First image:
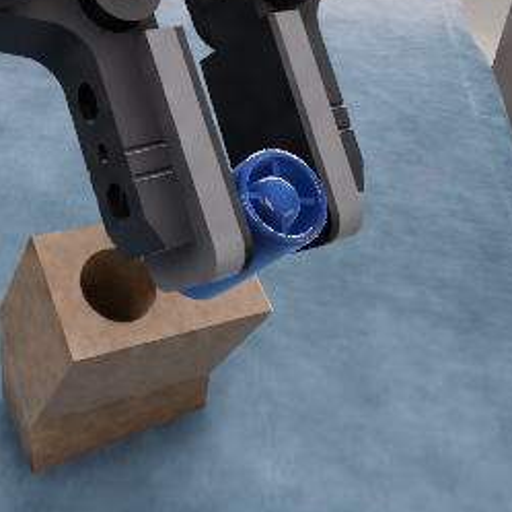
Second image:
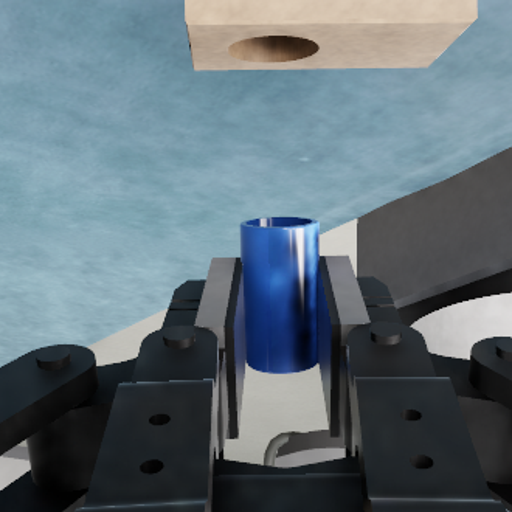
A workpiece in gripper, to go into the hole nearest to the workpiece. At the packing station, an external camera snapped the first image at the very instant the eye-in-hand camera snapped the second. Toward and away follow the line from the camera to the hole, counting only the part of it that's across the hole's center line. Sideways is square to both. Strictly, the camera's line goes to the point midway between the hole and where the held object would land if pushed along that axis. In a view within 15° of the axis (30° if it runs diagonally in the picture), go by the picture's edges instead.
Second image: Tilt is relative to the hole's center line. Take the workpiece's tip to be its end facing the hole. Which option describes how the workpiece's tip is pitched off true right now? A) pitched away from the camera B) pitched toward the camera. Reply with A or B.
B
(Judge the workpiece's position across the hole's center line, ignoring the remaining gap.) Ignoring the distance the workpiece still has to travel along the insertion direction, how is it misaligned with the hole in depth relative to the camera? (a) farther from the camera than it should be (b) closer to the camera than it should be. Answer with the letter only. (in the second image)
a
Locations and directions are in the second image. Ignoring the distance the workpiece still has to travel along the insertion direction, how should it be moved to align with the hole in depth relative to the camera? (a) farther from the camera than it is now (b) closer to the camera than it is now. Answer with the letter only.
b
